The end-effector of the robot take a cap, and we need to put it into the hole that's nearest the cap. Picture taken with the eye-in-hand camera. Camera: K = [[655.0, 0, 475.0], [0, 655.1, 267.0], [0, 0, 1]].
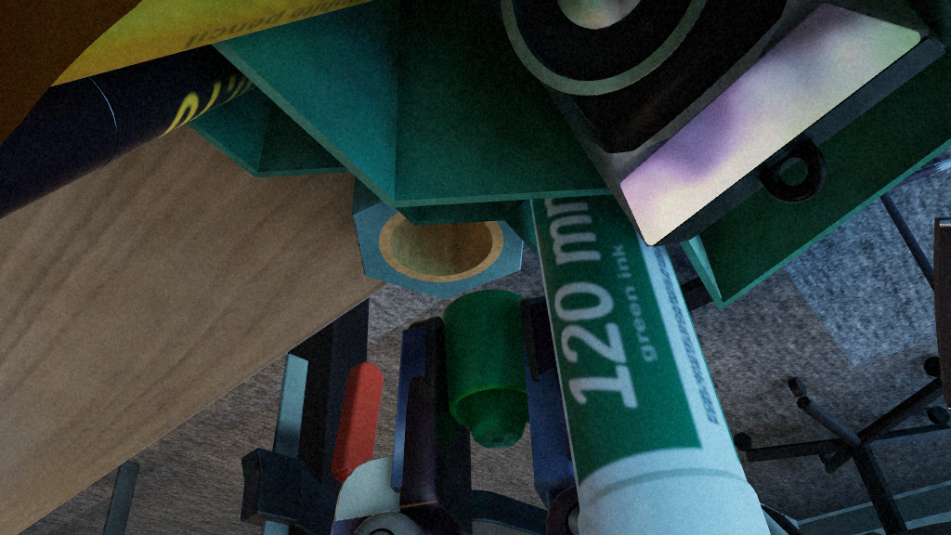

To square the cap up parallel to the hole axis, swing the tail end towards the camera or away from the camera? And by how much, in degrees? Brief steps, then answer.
Leading end at (488, 317)
20 mm back along its center line: (495, 405)
If it were straight, that would be at (496, 406)
The difference has a component of 0.9 px towards the camera
At about 2.48 px/mm, that's 0.9 / 2.48 = 0.4 mm
Its tail end leans asin(0.4 / 20) = 1° that way, so its leading end points away from the camera
Answer: 1° away

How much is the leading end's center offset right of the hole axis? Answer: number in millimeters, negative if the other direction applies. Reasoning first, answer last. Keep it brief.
Leading end at (488, 317), hole at (441, 244)
Gap along the axis ≈ 13.6 mm
Pushed straight in, it lands at (484, 265)
Its miss has a component of 42.0 px right
Scale that way ≈ 4.71 px/mm
Offset = 42.0 / 4.71 = 8.9 mm
Answer: 8.9

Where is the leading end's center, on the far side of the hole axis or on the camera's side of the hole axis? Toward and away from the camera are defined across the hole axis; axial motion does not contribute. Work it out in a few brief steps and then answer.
Leading end at (488, 317), hole at (441, 244)
Gap along the axis ≈ 13.6 mm
Pushed straight in, it lands at (484, 265)
Its miss has a component of 23.8 px away from the camera
Scale that way ≈ 3.01 px/mm
Offset = 23.8 / 3.01 = 7.9 mm
Answer: Far side
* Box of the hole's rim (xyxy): [390, 208, 492, 275]
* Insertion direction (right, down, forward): [-0.05, -0.78, 0.62]
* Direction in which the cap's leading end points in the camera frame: [-0.05, -0.77, 0.64]
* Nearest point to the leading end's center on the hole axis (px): (443, 297)
